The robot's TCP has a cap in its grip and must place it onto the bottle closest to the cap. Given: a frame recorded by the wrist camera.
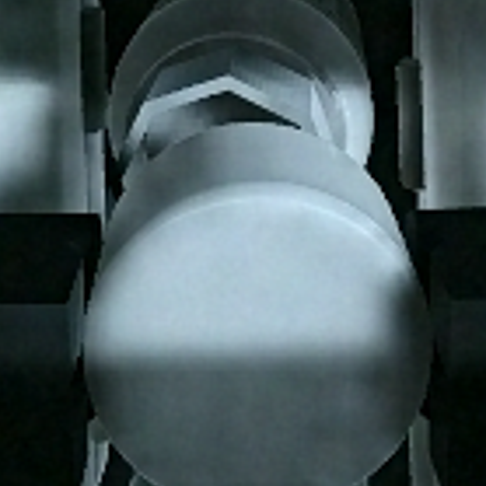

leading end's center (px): (252, 265)
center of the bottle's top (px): (223, 190)
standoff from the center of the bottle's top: 0.0047 m
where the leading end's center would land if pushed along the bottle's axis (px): (255, 240)
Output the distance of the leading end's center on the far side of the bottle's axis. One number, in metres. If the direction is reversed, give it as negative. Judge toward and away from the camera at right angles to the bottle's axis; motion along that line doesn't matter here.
0.0048
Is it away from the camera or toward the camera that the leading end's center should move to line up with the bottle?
toward
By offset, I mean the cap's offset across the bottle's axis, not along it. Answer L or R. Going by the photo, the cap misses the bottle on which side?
R
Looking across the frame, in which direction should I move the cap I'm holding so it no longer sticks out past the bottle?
To the left.
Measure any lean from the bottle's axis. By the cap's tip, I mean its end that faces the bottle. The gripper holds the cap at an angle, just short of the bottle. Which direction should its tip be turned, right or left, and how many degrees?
Right, 6 degrees
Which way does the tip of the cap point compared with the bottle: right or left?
Left
